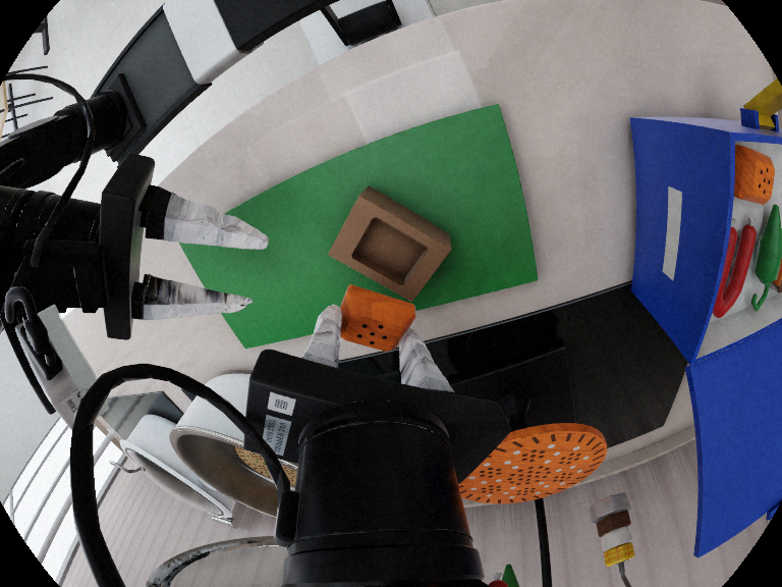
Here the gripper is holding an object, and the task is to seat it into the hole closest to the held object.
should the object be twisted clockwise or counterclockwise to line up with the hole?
clockwise

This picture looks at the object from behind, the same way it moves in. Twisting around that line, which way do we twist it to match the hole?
Clockwise.

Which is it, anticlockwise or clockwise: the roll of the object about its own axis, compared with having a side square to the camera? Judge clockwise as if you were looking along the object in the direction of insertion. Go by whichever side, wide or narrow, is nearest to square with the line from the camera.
clockwise

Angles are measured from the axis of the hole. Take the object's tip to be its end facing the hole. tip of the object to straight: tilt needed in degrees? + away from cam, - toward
+5°

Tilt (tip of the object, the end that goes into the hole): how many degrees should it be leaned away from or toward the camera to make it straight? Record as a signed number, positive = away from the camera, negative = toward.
5°

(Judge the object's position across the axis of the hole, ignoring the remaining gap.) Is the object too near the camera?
No

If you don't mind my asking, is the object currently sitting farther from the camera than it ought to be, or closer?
farther

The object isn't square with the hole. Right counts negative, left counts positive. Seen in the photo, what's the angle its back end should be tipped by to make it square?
9°
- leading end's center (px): [373, 312]
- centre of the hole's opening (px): [389, 252]
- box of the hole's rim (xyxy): [350, 215, 429, 286]
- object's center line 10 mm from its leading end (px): [373, 323]
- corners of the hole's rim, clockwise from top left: [373, 215], [429, 248], [402, 286], [350, 257]
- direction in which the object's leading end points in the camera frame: [0.00, -0.63, 0.78]
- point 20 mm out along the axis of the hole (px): [384, 265]
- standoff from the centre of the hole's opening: 37.5 mm
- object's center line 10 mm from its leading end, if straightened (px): [370, 321]
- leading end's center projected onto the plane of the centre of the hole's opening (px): [382, 284]
